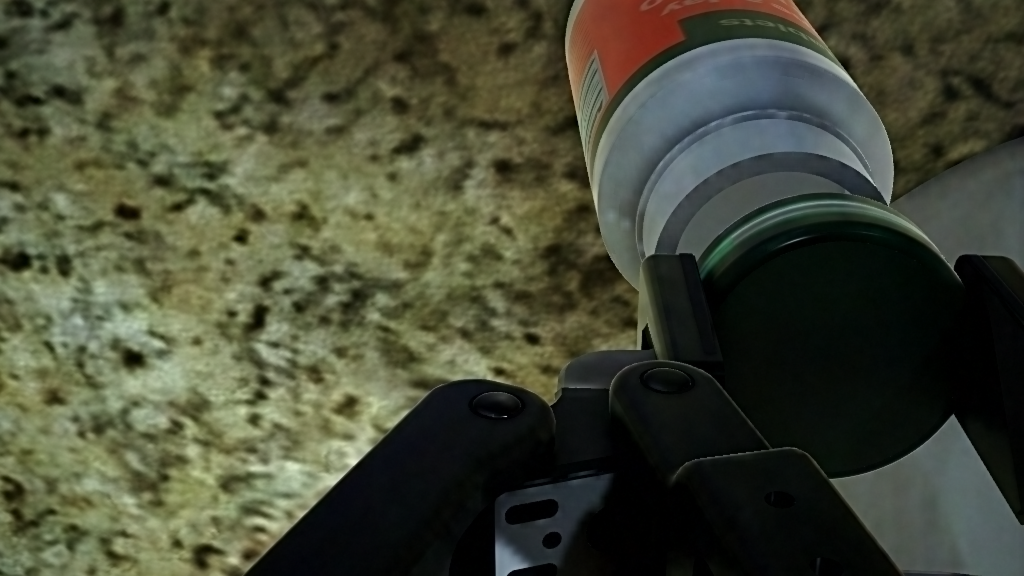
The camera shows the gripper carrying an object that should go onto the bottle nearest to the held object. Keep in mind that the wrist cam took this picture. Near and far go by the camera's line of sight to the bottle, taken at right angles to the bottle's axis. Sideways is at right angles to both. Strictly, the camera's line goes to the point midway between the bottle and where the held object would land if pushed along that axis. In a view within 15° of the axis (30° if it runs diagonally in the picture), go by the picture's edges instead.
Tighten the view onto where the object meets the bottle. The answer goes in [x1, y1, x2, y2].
[484, 36, 1024, 576]
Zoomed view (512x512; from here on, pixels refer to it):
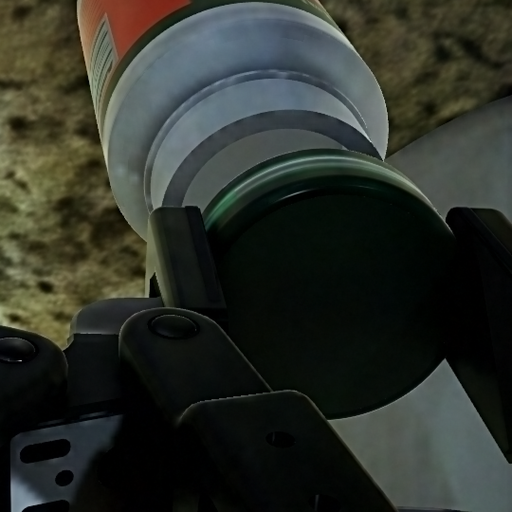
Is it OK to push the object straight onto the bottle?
No. Tilt the object's back end 10 deg to the far side, pivoting on its leading end. Shift the object 2 mm left and 4 mm to the near side. Then push it straight on.
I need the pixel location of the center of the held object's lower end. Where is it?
(311, 268)
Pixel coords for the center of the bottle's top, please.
(274, 214)
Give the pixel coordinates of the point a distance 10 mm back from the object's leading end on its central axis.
(324, 296)
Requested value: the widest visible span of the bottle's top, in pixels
235 px
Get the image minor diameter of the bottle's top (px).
191 px
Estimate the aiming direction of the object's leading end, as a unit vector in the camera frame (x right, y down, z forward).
[0.05, -0.40, 0.92]
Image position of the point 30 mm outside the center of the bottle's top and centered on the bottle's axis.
(323, 323)
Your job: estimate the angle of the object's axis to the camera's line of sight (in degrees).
27 deg
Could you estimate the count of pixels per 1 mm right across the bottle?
6.3
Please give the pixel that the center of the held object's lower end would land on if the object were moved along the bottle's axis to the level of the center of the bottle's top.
(294, 229)
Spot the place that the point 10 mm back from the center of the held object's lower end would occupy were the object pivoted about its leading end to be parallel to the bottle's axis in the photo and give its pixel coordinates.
(329, 305)
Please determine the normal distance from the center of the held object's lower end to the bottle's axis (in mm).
5 mm
